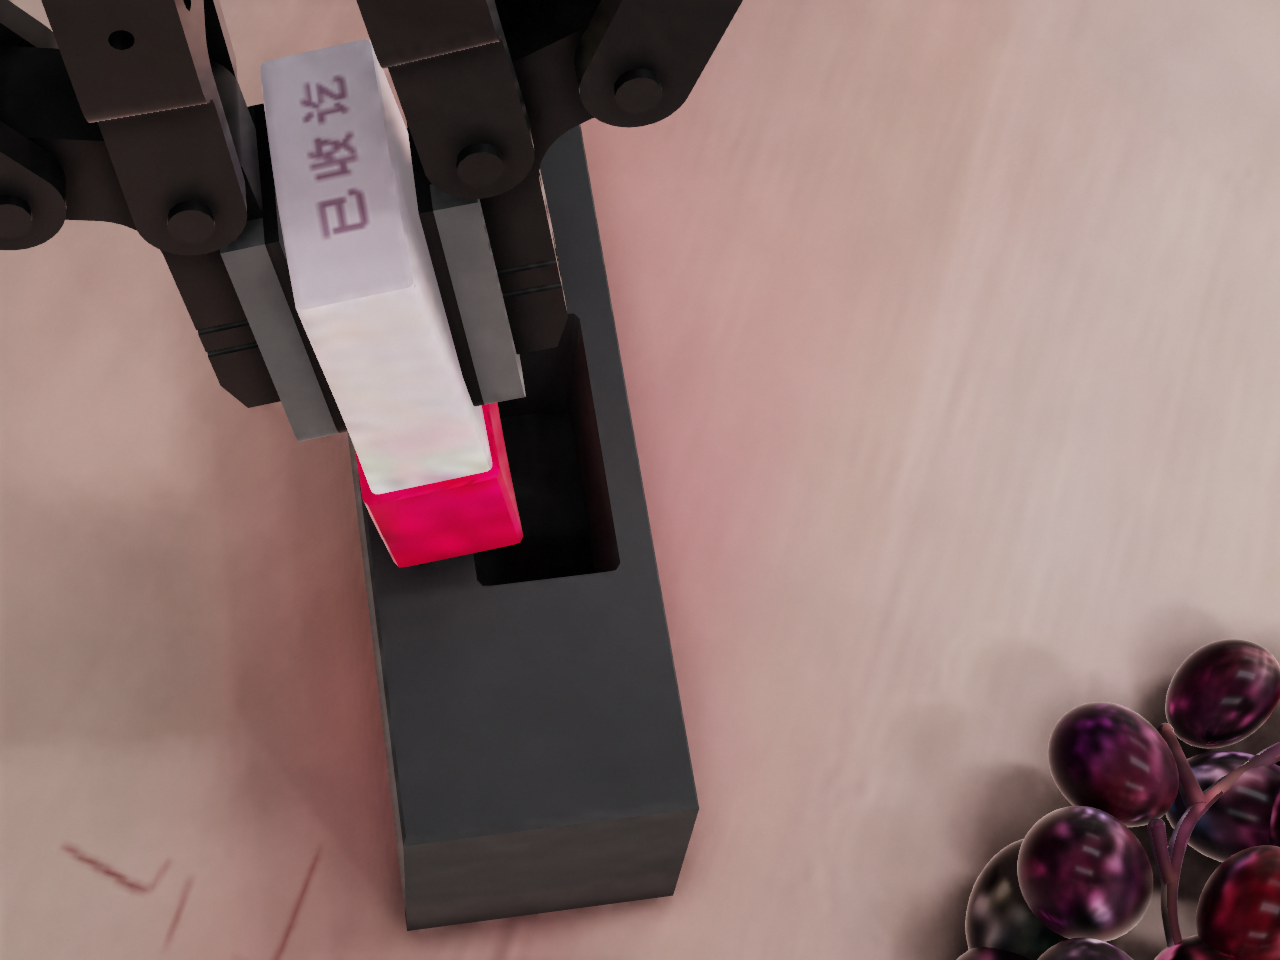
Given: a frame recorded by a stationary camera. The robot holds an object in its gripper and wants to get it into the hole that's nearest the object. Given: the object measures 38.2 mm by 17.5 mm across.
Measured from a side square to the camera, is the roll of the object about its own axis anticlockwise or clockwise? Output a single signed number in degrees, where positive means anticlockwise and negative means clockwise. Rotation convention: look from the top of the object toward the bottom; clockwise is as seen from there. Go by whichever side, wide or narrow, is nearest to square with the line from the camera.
-11
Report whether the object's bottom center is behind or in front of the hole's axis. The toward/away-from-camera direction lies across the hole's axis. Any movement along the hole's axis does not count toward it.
In front
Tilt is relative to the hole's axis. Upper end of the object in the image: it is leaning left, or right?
left
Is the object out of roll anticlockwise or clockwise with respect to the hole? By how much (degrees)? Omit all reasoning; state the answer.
1° anticlockwise
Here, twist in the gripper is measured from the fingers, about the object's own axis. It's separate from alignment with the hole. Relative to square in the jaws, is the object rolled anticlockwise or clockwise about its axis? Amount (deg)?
1° anticlockwise
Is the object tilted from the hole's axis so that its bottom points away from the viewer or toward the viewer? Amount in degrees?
1° away
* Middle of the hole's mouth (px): (529,445)
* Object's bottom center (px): (438,430)
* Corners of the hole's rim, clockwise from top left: (441,326), (578,312), (621,570), (477,587)
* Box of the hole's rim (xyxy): [441, 312, 621, 587]
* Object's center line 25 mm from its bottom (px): (403,342)
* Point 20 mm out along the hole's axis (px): (534,377)
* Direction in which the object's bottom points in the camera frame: [0.10, 0.42, 0.90]
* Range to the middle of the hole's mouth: 34.3 cm
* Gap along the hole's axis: 9 mm
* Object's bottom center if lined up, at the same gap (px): (531,416)
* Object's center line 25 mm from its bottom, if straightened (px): (438,340)
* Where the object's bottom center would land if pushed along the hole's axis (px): (438,459)
